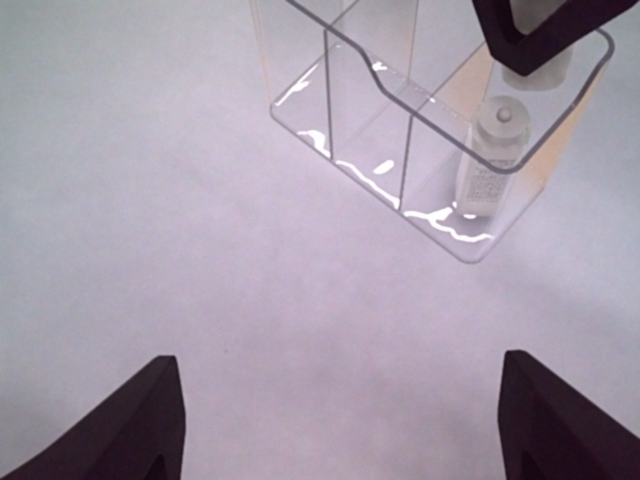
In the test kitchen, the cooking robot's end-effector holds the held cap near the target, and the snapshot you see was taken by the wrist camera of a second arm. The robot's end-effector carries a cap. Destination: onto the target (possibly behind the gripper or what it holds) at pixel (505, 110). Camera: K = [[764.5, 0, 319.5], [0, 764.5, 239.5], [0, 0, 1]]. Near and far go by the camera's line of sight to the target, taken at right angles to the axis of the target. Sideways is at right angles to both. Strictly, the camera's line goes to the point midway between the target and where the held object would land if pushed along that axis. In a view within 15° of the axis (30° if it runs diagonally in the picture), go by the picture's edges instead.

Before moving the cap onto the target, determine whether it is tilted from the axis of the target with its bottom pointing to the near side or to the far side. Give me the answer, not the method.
Near side

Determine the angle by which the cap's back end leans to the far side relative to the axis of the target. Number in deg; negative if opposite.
3

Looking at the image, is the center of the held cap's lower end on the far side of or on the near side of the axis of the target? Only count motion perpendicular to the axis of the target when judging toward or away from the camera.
Far side

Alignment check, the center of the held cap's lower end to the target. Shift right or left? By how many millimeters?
Left, 4.0 mm

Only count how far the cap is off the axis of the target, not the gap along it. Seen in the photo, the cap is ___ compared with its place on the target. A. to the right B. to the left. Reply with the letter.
A

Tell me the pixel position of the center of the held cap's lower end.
(533, 66)

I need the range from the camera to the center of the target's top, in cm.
29.7 cm

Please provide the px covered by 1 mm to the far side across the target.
2.3

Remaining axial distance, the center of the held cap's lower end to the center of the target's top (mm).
21.6 mm

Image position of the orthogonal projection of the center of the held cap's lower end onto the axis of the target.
(517, 75)

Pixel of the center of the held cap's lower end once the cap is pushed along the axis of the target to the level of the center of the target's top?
(520, 101)
